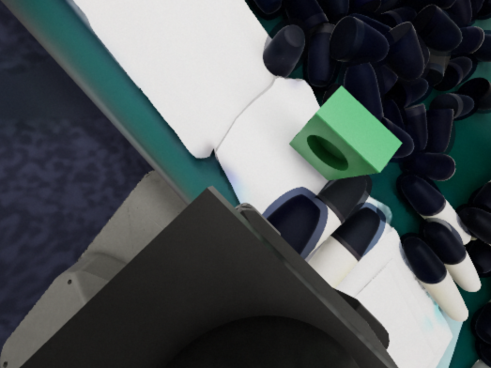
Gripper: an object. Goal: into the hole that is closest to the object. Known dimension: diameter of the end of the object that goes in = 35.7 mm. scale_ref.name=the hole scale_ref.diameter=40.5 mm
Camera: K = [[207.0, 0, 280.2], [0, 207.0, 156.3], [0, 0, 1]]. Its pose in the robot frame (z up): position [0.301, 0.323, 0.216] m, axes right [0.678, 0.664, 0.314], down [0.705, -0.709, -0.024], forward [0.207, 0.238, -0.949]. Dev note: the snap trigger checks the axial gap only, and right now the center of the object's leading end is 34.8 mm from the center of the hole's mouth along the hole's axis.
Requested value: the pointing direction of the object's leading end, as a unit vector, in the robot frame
[0.01, 1.00, -0.02]

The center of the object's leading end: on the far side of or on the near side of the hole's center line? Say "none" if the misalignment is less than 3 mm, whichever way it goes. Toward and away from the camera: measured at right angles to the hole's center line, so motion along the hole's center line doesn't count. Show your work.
Leading end at x=314, y=197, hole at x=326, y=153
Gap along the axis ≈ 34.8 mm
Pushed straight in, it lands at x=343, y=163
Its miss has a component of 2.6 px to the near side
Scale that way ≈ 0.5 px/mm
Offset = 2.6 / 0.5 = 5.2 mm
Answer: Near side

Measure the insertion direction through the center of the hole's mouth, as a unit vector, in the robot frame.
[0.00, 1.00, 0.00]

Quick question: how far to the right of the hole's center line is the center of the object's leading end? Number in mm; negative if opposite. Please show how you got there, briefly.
Leading end at x=314, y=197, hole at x=326, y=153
Gap along the axis ≈ 34.8 mm
Pushed straight in, it lands at x=343, y=163
Its miss has a component of 19.0 px right
Scale that way ≈ 1.29 px/mm
Offset = 19.0 / 1.29 = 14.7 mm
Answer: +14.7

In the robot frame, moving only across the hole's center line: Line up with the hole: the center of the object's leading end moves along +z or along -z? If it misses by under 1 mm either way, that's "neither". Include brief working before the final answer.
Move right ≈ -14.7 mm, along [0.91, 0.00, 0.41]
Move to the far side ≈ 5.2 mm, along [0.41, 0.00, -0.91]
z: -14.7 × 0.41 + 5.2 × -0.91 = -10.8 mm
Answer: -z

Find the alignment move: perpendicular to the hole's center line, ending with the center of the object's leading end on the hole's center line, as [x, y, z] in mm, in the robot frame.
[-11.3, 0.0, -10.7]

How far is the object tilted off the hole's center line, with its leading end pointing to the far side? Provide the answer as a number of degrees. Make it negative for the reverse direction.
+1

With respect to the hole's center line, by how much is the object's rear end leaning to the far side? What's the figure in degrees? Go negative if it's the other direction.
-1

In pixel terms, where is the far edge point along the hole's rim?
x=321, y=160

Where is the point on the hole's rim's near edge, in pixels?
x=332, y=144

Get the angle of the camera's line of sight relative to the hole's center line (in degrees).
67°

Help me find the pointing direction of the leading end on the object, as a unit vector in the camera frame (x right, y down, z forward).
[0.67, -0.70, 0.26]

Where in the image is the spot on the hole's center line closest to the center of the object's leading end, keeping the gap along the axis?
x=298, y=185
